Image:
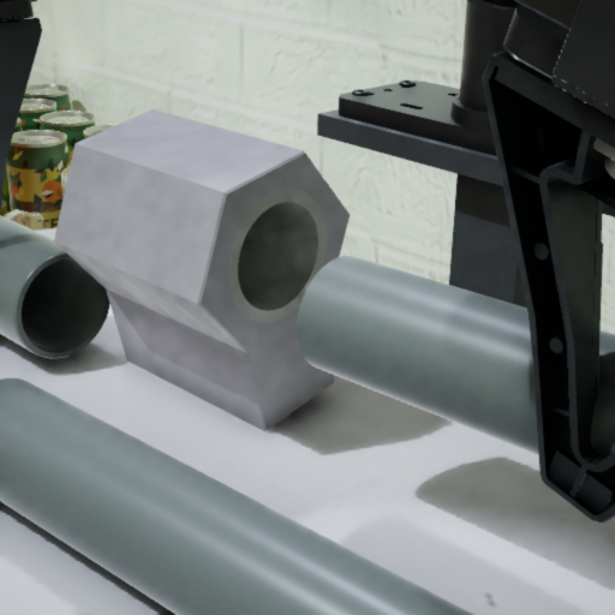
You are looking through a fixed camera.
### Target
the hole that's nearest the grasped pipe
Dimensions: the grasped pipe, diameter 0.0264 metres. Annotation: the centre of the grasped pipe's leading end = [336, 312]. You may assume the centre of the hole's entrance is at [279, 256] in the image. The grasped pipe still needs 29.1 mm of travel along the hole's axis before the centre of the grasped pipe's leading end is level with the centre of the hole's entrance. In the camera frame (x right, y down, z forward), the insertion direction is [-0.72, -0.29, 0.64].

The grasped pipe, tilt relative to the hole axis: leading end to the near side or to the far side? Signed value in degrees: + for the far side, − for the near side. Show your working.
If it were straight, the grasped pipe would be seen about 52° from end-on
It's seen about 52° from end-on
Its tail end leans 52 - 52 = 0°
=> 0
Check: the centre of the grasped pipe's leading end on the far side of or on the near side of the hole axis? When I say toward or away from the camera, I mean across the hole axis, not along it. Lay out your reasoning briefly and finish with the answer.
Leading end at [336, 312], hole at [279, 256]
Gap along the axis ≈ 29.1 mm
Pushed straight in, it lands at [247, 277]
Its miss has a component of 22.3 px to the near side
Scale that way ≈ 2.77 px/mm
Offset = 22.3 / 2.77 = 8.1 mm
=> near side
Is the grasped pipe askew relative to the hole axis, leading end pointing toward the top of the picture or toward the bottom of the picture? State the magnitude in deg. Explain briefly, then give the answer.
Leading end at [336, 312]
50 mm back along its center line: [527, 378]
If it were straight, that would be at [523, 386]
The difference has a component of 8.4 px toward the top of the picture
At about 5.1 px/mm, that's 8.4 / 5.1 = 1.6 mm
Its tail end leans asin(1.6 / 50) = 2° that way, so its leading end points toward the bottom of the picture
=> 2° down
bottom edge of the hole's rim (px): [259, 309]
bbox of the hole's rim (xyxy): [238, 202, 318, 310]
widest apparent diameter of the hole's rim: 112 px
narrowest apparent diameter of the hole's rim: 74 px
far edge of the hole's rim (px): [312, 270]
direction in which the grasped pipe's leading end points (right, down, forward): [-0.73, -0.26, 0.63]
